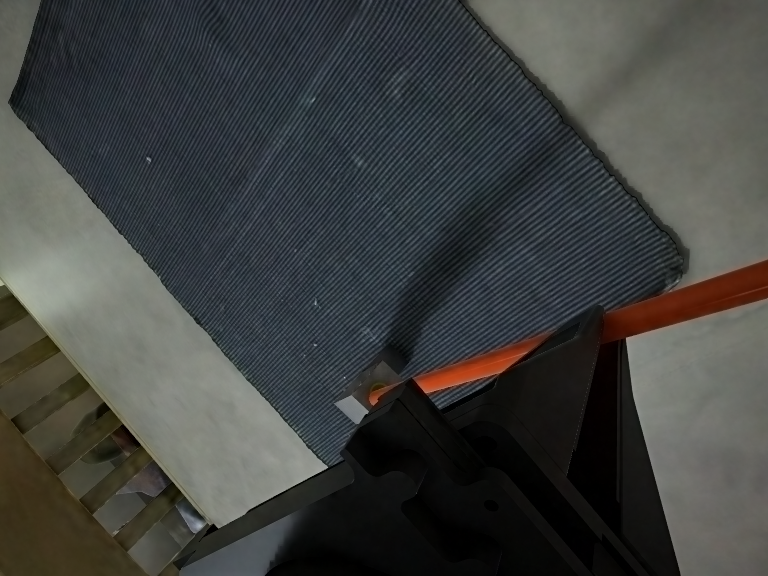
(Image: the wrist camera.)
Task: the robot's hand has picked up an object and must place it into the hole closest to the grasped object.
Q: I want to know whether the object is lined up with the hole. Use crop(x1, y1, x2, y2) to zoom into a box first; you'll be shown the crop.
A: crop(340, 330, 440, 430)
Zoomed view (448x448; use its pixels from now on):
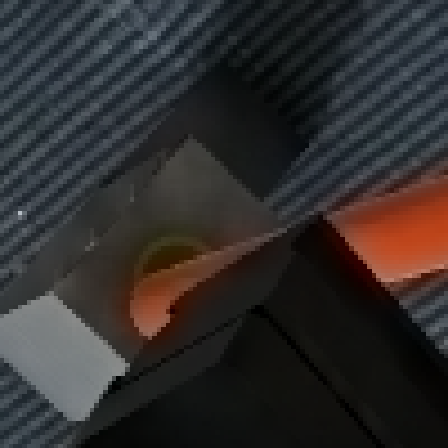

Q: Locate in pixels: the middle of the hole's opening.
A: (178, 282)

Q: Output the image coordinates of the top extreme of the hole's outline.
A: (178, 244)

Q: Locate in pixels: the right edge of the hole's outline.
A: (215, 283)

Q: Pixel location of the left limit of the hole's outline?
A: (141, 281)

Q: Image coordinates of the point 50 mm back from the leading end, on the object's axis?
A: (378, 242)

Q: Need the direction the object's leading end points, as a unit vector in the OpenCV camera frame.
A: [-0.45, 0.29, 0.84]

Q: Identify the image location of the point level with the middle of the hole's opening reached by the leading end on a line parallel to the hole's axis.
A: (156, 310)

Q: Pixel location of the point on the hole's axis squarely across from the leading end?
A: (185, 279)

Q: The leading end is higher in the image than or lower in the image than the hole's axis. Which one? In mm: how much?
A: lower, 3 mm

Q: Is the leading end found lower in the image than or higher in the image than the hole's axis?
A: lower

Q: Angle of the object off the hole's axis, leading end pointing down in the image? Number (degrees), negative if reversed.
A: 4

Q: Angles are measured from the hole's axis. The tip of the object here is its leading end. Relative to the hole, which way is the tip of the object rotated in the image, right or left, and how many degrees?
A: Left, 13 degrees

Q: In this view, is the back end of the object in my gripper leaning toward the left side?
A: No
